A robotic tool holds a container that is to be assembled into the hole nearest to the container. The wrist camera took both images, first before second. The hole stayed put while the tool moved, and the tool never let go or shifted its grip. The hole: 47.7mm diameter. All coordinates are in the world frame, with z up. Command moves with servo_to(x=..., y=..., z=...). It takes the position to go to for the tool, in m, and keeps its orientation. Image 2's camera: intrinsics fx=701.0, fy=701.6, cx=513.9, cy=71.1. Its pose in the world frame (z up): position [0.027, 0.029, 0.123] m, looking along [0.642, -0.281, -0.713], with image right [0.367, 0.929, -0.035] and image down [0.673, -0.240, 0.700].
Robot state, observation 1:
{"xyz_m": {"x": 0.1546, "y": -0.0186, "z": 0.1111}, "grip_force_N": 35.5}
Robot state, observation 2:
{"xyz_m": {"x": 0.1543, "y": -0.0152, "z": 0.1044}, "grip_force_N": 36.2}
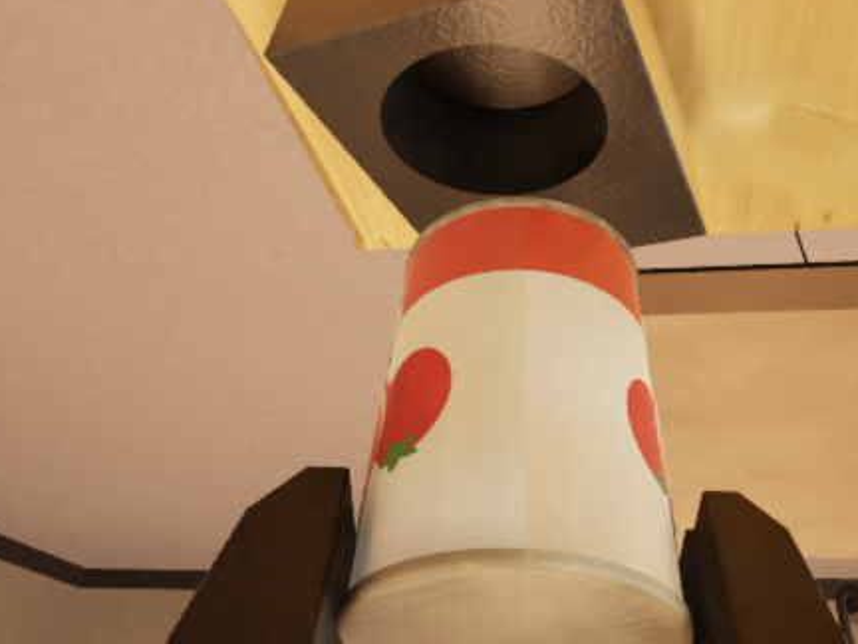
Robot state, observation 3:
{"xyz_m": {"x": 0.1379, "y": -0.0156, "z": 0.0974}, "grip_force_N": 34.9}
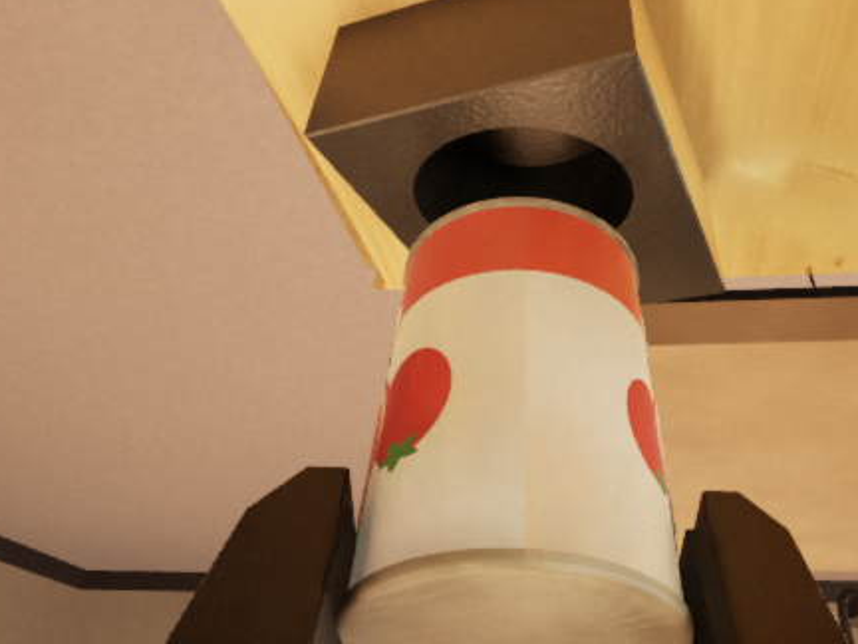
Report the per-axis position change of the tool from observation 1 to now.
{"x": -0.0167, "y": 0.0030, "z": -0.0137}
